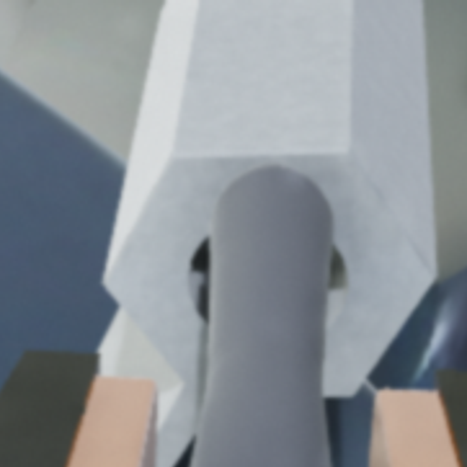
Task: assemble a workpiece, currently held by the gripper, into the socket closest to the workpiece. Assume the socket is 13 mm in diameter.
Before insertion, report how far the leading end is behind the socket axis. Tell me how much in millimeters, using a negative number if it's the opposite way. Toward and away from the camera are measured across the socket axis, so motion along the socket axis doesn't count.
-8.9

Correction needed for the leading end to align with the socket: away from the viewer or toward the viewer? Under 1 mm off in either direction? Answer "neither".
Away

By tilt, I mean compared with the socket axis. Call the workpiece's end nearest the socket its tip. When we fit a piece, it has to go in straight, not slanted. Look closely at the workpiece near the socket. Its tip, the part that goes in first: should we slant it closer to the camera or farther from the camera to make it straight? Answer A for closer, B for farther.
A

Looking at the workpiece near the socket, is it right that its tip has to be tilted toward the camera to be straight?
Yes

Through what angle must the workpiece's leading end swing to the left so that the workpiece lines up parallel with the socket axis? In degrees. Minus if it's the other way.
-1

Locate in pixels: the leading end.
(273, 199)

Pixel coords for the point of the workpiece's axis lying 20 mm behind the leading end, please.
(267, 333)

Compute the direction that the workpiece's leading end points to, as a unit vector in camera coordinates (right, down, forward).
[0.04, -0.62, 0.78]

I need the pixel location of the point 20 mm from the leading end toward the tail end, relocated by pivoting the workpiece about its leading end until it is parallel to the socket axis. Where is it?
(260, 351)

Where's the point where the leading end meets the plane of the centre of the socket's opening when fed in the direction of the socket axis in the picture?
(274, 187)

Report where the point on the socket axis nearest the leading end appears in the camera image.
(267, 295)
